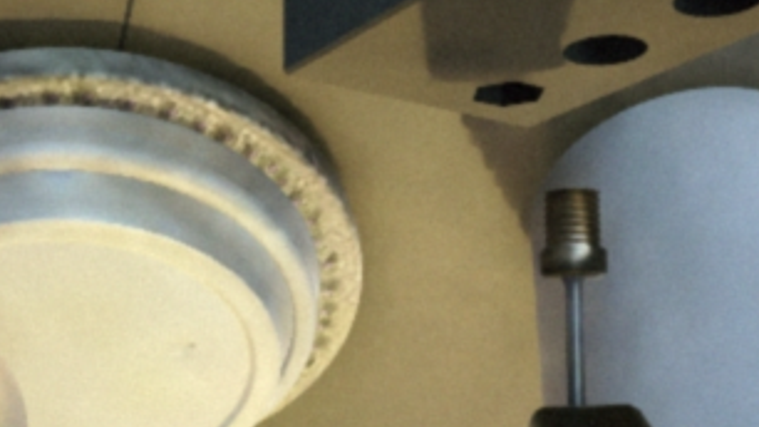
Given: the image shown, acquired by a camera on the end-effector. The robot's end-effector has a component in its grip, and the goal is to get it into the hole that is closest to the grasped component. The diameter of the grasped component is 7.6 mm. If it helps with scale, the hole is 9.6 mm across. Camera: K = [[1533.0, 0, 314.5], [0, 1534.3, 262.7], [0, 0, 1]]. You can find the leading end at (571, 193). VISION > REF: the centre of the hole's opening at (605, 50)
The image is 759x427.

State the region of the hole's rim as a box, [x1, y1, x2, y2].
[562, 35, 647, 65]

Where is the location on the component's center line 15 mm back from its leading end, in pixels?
(574, 324)

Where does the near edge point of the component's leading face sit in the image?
(571, 188)

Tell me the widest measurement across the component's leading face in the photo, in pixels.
58

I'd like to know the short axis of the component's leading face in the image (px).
10

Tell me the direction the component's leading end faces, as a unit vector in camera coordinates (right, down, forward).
[0.00, -0.99, 0.13]

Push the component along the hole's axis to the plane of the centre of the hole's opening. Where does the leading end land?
(565, 60)

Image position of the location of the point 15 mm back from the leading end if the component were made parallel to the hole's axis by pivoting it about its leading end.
(577, 322)

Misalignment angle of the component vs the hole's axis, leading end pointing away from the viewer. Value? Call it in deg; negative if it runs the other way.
-6

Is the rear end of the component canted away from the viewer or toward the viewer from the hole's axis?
away

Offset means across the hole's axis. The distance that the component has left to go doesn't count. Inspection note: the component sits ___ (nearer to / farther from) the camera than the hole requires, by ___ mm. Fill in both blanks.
Farther from, 2 mm

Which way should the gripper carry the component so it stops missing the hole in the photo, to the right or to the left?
It should carry it to the right.

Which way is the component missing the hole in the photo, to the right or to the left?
It's missing it to the left.

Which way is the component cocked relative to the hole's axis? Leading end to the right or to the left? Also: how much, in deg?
1° right
